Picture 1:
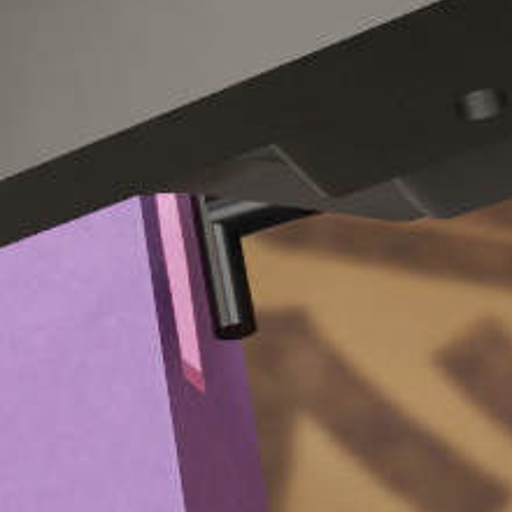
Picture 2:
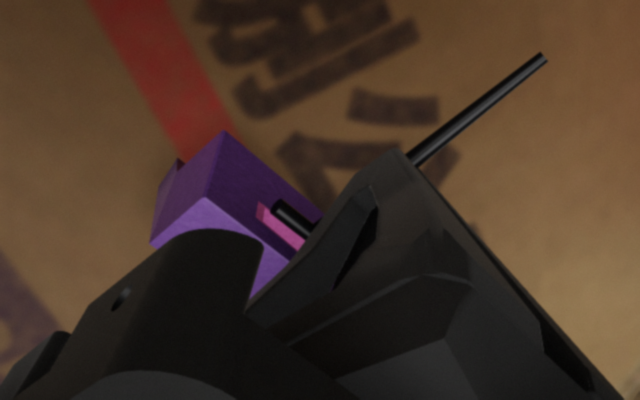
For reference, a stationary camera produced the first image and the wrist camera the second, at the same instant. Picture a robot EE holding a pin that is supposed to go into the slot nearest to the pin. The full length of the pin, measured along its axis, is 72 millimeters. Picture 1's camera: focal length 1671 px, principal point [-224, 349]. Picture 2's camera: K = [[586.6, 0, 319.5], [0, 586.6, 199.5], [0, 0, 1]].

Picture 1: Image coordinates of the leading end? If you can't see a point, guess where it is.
[193, 223]
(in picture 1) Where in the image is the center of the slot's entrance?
[173, 246]
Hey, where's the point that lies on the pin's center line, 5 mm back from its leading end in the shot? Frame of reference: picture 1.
[237, 211]
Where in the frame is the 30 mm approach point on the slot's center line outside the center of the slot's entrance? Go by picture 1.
[446, 167]
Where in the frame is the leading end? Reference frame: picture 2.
[308, 241]
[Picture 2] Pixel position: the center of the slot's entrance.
[303, 245]
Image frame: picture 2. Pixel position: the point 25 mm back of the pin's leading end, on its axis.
[379, 186]
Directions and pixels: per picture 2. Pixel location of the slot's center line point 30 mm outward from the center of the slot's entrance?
[389, 183]
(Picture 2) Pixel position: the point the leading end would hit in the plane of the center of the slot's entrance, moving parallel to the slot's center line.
[300, 248]
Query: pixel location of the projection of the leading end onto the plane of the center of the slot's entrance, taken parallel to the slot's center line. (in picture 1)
[166, 231]
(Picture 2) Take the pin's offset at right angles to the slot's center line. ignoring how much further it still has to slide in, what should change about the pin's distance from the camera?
make it farther
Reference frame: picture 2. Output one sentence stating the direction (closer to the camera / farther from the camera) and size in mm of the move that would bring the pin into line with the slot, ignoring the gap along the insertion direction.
Move it 2 mm farther from the camera.
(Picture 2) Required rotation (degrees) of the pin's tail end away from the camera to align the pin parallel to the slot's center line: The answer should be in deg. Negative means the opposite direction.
-1
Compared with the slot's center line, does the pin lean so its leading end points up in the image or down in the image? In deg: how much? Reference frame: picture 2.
2° down
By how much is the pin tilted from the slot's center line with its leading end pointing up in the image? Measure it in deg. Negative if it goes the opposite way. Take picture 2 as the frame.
-2
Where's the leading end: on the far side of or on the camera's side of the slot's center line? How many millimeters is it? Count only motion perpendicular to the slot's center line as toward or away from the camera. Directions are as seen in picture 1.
1 mm to the camera's side
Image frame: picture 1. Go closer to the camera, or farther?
Farther.
